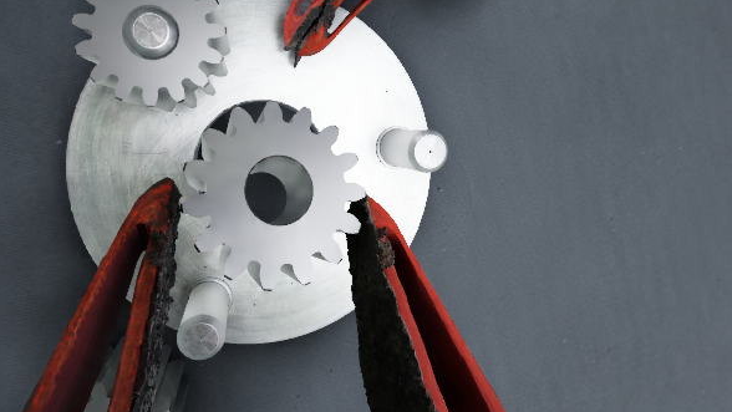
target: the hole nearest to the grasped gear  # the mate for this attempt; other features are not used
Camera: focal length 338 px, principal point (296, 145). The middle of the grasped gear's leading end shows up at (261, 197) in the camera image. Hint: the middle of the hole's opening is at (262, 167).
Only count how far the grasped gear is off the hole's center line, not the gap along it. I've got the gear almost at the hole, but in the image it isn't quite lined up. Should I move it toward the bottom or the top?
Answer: top
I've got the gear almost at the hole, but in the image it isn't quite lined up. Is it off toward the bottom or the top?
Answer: bottom
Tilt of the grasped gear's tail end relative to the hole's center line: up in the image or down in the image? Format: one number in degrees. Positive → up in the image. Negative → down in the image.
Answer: +15
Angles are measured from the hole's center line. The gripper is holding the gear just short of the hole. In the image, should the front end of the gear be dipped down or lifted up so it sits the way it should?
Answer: up
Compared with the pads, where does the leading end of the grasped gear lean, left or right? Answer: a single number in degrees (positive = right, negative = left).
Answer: 0
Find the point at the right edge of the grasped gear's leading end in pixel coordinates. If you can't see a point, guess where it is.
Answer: (329, 196)
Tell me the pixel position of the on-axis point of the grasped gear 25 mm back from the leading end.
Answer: (279, 189)
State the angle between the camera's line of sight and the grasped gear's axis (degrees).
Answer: 10°
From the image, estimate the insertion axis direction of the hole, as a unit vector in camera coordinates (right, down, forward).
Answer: [-0.15, -0.04, 0.99]
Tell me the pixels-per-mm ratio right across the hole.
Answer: 2.6
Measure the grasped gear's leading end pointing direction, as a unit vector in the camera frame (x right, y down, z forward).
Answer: [-0.26, 0.22, 0.94]
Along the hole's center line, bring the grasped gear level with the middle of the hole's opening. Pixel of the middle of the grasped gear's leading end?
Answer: (258, 182)
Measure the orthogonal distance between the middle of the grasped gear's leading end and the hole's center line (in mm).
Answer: 6.0 mm
